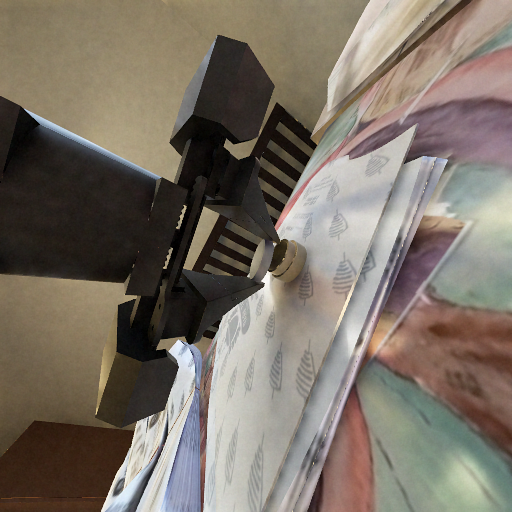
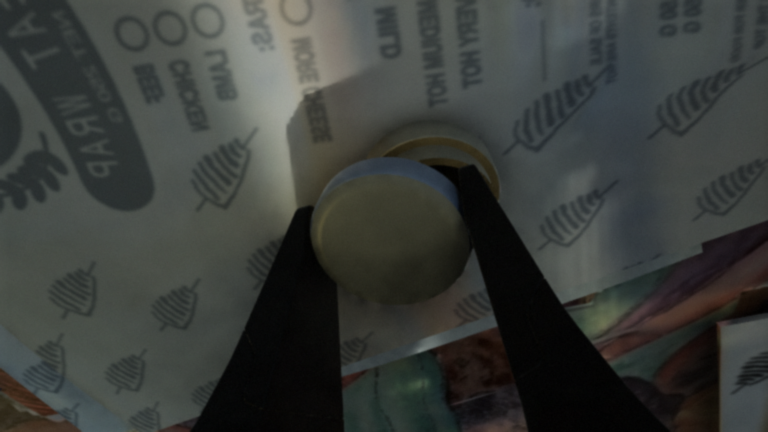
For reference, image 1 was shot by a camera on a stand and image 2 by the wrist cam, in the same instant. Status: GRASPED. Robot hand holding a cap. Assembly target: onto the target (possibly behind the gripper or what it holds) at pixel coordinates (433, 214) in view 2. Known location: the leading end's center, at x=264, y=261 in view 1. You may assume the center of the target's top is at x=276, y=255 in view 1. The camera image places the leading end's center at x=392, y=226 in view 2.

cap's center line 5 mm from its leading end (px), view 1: x=259, y=260
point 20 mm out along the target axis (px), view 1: x=258, y=245
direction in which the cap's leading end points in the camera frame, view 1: [0.93, 0.32, 0.18]
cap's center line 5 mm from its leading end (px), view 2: x=390, y=238
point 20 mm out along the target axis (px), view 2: x=443, y=264
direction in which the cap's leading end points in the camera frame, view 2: [0.14, -0.53, 0.84]
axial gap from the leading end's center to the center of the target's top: 5.8 mm
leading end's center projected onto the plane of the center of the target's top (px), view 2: x=391, y=213
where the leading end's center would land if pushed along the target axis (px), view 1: x=270, y=264

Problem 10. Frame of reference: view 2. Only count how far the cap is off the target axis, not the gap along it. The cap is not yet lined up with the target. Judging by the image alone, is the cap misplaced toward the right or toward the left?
Toward the left

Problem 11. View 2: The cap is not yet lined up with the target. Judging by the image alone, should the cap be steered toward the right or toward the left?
Toward the right

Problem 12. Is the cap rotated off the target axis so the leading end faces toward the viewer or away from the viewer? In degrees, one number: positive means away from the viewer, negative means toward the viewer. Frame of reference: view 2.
4

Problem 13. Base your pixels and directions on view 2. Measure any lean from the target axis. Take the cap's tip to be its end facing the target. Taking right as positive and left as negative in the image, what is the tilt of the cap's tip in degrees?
9°

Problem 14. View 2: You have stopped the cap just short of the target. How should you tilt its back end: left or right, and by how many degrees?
Right, 9°

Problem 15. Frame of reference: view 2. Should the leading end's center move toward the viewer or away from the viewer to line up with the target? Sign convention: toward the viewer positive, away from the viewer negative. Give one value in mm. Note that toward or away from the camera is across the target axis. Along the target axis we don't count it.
-2.0

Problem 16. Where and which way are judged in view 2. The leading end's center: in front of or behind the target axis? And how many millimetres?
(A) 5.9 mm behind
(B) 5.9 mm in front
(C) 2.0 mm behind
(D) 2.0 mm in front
D
